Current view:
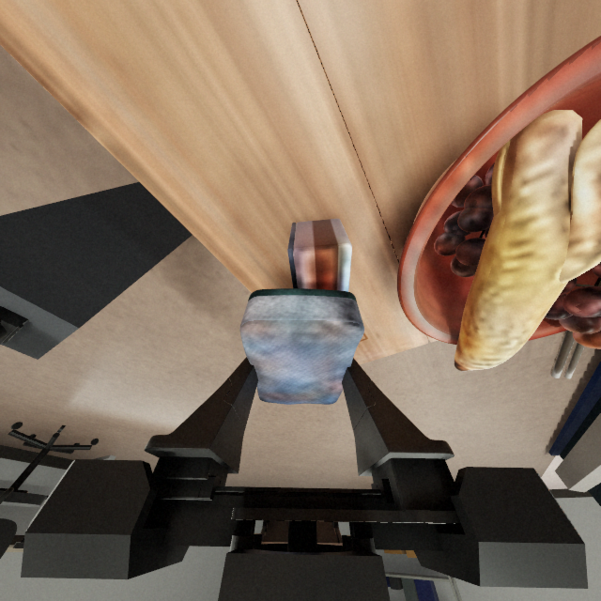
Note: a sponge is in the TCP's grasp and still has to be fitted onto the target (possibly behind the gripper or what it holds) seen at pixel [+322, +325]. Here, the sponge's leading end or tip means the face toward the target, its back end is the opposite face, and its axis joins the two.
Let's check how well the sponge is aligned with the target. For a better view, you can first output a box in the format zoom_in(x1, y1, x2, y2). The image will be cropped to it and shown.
zoom_in(110, 170, 380, 440)
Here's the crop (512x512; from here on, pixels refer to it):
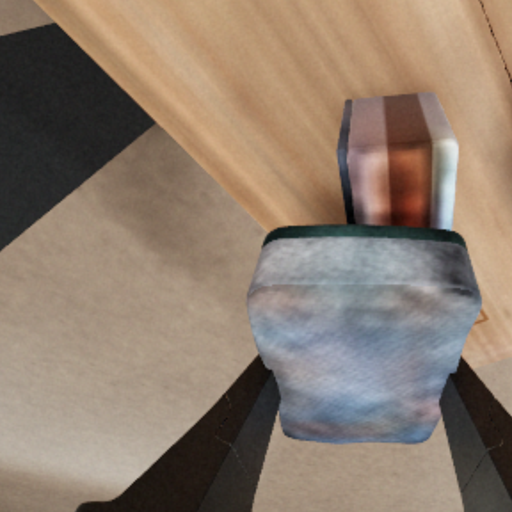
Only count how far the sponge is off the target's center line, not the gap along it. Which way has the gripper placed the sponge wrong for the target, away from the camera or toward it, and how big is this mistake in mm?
Away from the camera, 2.3 mm.
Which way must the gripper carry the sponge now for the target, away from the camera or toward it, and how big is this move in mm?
Toward the camera, 2.3 mm.
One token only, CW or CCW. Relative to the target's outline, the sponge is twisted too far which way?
CW
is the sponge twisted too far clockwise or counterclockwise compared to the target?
clockwise
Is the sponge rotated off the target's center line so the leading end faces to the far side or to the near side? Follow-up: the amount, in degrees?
Near side, 3°
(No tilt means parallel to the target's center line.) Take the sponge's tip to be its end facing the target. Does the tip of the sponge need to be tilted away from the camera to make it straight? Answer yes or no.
yes
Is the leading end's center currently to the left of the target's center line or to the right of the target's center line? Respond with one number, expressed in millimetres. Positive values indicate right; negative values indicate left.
-18.0
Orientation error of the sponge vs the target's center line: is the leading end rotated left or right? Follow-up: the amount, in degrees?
0°
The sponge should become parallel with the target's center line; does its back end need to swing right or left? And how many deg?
0°
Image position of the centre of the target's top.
(402, 294)
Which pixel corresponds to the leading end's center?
(361, 325)
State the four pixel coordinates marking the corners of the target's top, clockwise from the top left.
(334, 150), (460, 140), (443, 379), (369, 381)
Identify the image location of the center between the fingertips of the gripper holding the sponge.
(365, 336)
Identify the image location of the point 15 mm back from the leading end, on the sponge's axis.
(360, 357)
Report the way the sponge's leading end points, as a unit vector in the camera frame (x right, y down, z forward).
[0.01, -0.67, 0.74]
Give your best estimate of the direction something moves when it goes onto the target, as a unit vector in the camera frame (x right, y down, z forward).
[0.02, -0.63, 0.78]
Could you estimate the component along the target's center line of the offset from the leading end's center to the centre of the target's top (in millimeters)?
14.6 mm
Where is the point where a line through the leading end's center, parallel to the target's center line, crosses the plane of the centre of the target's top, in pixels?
(361, 298)
